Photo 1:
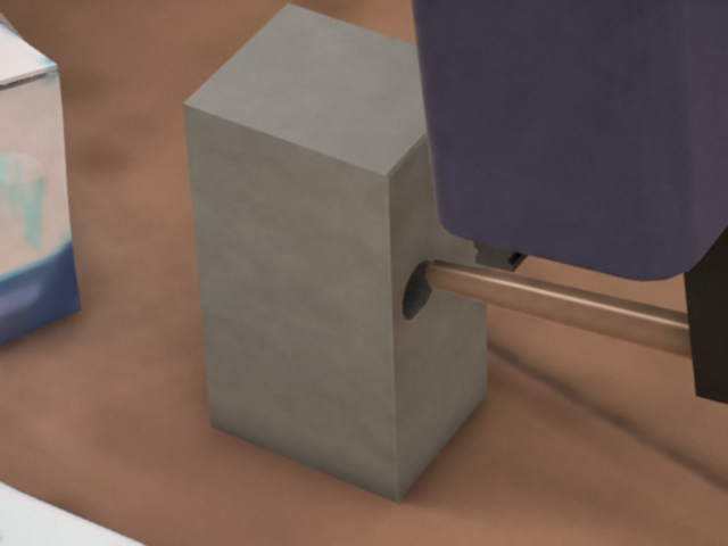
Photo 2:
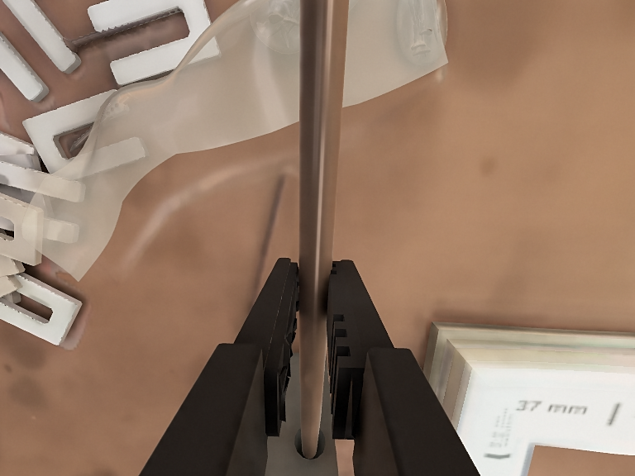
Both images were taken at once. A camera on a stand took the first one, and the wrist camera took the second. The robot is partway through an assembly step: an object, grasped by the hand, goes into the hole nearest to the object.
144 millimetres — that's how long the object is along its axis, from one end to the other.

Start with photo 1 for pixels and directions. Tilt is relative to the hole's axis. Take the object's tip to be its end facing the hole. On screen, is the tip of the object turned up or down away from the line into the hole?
down

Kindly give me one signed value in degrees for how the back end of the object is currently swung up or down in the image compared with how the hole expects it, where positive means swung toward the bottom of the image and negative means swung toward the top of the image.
-6°

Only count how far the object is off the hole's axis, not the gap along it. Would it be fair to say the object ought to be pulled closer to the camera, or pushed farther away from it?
pushed

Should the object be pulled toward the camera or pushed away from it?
pushed

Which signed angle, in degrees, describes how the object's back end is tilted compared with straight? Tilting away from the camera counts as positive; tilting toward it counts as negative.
-4°

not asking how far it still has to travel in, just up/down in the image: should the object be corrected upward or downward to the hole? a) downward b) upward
a

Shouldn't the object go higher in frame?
No
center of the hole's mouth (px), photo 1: (418, 289)
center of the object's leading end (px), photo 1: (428, 272)
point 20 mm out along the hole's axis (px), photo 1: (504, 321)
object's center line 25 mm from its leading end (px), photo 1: (537, 299)
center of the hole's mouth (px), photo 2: (309, 441)
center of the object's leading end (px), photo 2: (309, 451)
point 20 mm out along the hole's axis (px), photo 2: (311, 401)
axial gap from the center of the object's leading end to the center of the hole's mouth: 2 mm
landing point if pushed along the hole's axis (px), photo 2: (309, 455)
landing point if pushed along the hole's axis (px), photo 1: (419, 268)

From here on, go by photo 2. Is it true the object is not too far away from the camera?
Yes

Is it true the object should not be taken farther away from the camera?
No
